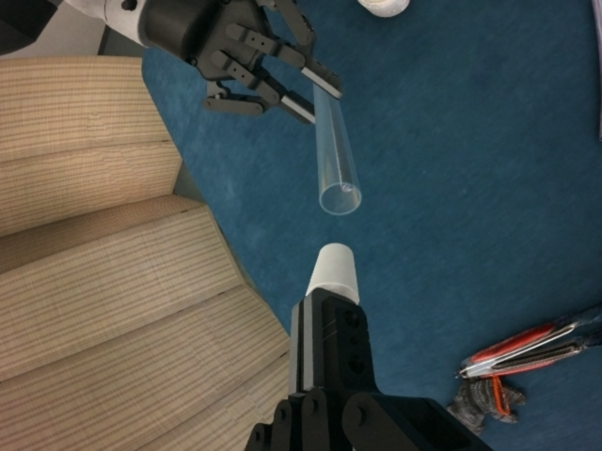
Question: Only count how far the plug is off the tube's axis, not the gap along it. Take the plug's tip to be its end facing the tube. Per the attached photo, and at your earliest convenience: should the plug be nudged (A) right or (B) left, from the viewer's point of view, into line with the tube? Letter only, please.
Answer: A
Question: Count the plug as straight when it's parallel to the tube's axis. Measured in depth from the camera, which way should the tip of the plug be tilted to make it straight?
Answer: Toward the camera
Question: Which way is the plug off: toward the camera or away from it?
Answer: Away from the camera, 8.6 mm.
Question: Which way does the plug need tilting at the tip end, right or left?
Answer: Left
